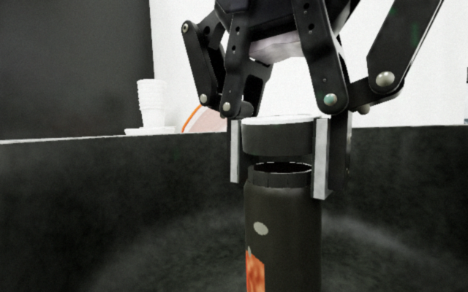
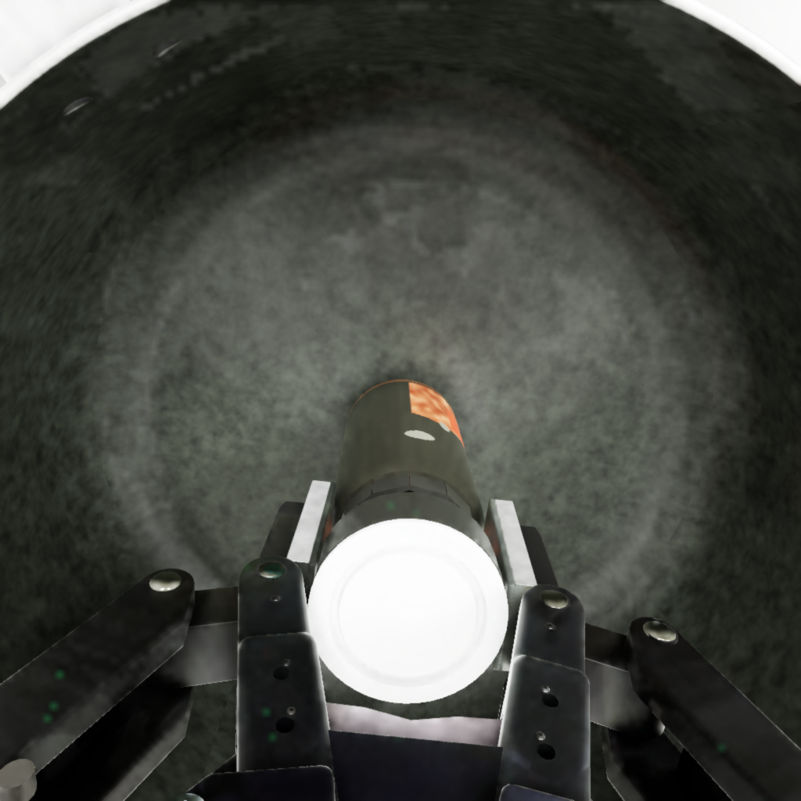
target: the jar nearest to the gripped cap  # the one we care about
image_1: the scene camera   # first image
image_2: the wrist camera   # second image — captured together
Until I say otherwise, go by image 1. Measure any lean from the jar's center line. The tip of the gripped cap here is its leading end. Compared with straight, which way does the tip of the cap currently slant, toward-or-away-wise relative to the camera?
Away from the camera

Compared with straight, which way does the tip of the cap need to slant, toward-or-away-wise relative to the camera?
Toward the camera

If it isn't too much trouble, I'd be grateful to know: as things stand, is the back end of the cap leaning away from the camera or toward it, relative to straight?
Toward
